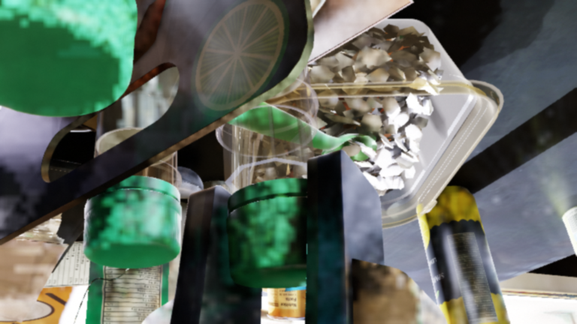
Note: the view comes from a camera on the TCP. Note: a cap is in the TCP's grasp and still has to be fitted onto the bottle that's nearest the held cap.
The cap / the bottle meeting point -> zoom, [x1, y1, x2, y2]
[180, 130, 360, 310]
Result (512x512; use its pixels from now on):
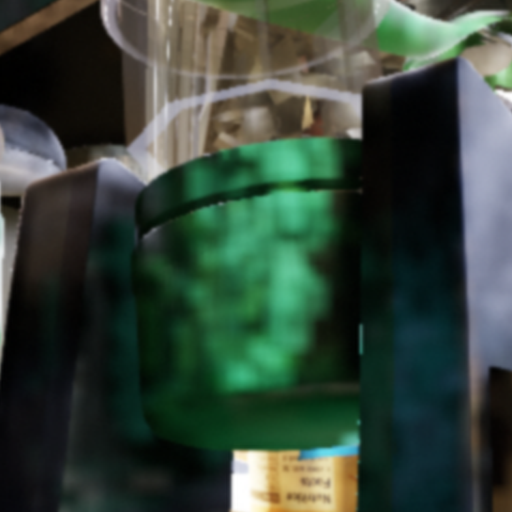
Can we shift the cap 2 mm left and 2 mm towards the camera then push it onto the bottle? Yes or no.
No. Tilt the cap's back end 5° towards the camera, pivoting on its leading end. Then make that move, and push it straight on.
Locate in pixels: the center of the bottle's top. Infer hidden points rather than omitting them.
(258, 145)
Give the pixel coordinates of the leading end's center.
(295, 197)
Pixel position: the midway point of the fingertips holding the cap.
(297, 173)
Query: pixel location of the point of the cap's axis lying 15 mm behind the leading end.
(311, 385)
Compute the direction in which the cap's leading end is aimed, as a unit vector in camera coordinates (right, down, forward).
[-0.08, -0.91, 0.40]
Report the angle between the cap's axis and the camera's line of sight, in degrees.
70°
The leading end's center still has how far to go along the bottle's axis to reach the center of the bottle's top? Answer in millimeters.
4 mm
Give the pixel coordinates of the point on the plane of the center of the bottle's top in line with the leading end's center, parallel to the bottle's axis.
(290, 152)
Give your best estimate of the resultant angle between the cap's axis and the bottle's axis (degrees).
5°
